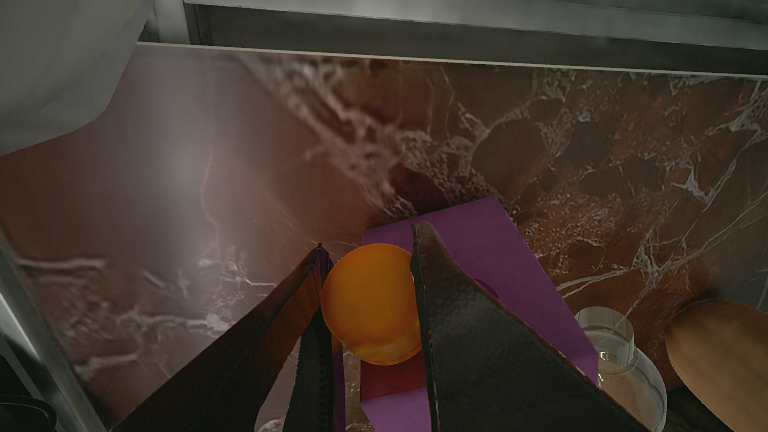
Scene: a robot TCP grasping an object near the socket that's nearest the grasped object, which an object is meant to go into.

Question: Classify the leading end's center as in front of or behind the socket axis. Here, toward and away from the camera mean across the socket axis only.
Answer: in front
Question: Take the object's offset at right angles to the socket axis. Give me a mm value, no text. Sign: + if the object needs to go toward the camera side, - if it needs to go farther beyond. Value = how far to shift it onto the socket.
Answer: -0.9
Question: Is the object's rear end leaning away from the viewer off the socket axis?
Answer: no
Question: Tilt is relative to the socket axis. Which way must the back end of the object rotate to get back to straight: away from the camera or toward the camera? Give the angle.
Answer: Away from the camera, 19°
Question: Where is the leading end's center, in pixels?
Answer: [387, 312]
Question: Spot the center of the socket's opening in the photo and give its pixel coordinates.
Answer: [450, 310]
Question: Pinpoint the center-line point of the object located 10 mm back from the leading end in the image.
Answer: [378, 299]
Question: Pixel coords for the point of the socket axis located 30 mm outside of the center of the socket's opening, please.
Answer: [429, 237]
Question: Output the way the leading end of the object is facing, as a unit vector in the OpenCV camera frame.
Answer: [0.26, 0.58, 0.77]
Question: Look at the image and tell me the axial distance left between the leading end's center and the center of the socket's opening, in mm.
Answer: 9.3
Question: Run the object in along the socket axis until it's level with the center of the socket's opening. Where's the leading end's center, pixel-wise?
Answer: [395, 332]
